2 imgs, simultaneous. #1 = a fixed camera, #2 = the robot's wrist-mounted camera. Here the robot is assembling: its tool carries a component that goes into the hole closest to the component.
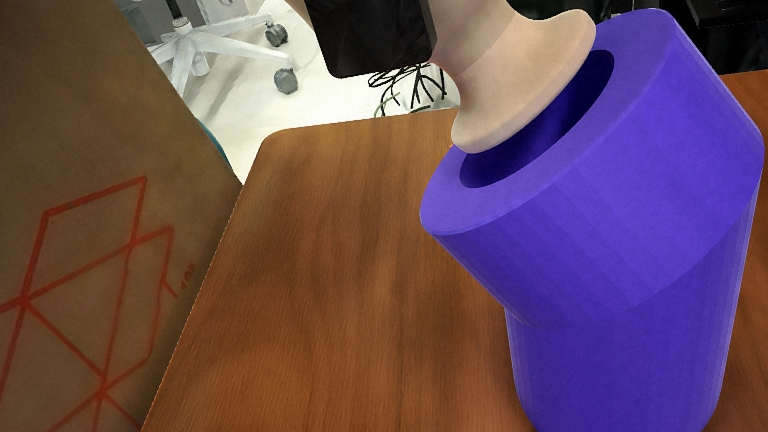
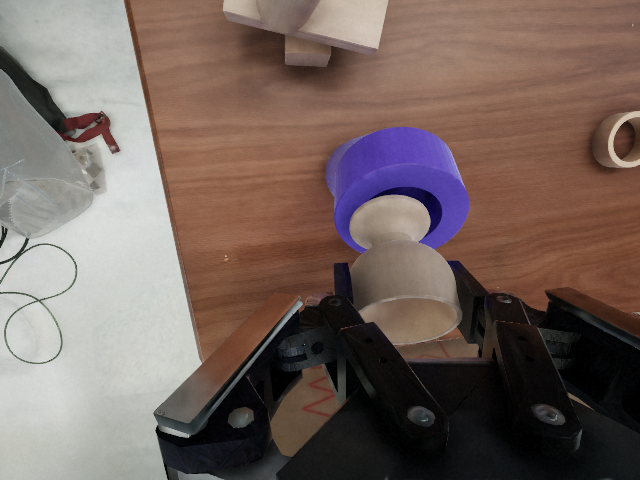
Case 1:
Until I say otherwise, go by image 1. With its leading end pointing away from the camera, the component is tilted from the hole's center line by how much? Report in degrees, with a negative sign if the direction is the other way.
1
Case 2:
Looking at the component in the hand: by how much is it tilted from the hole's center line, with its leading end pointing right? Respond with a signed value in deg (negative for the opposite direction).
3
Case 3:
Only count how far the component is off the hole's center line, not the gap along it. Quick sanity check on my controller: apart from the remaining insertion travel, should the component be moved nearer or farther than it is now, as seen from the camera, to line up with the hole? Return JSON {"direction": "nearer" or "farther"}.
{"direction": "nearer"}
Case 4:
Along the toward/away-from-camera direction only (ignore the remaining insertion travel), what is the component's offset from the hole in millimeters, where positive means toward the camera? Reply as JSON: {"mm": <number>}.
{"mm": -6}
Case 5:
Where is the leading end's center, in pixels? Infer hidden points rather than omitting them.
(526, 89)
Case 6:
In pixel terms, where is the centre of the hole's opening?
(531, 118)
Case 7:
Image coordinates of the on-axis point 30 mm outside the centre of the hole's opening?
(444, 20)
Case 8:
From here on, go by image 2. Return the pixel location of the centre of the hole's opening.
(399, 218)
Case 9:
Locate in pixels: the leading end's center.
(388, 222)
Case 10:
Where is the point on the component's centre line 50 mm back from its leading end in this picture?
(402, 307)
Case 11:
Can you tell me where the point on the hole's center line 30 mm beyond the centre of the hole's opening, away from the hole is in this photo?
(407, 262)
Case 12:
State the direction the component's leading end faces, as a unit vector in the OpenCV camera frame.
[0.01, -0.77, 0.63]
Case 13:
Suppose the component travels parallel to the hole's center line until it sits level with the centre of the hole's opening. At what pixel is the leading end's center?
(387, 216)
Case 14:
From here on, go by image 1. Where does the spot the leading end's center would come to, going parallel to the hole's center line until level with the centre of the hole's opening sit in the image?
(538, 102)
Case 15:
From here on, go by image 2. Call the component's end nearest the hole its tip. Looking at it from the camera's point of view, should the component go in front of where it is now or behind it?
behind
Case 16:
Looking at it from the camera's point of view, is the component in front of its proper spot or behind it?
front
